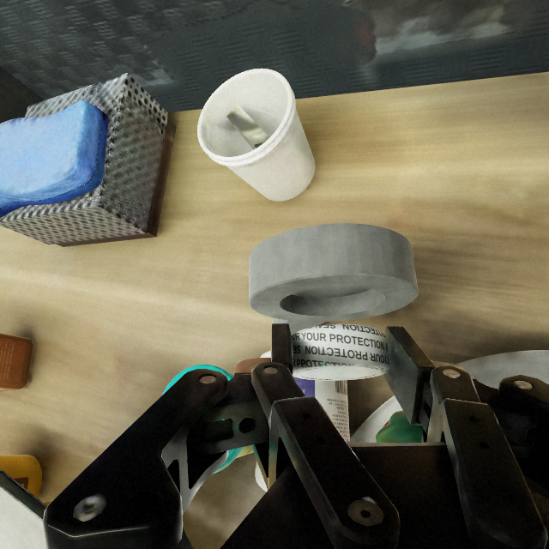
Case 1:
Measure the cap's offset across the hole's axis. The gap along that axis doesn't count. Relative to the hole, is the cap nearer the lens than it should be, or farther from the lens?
Nearer

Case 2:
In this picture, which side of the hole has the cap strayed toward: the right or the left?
It has strayed toward the right.

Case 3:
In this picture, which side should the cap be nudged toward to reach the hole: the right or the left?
It should be nudged toward the left.

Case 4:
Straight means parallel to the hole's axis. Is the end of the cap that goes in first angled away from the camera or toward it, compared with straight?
away

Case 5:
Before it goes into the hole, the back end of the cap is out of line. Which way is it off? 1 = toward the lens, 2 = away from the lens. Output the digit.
1

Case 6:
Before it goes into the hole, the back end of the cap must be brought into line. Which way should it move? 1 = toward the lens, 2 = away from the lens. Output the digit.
2
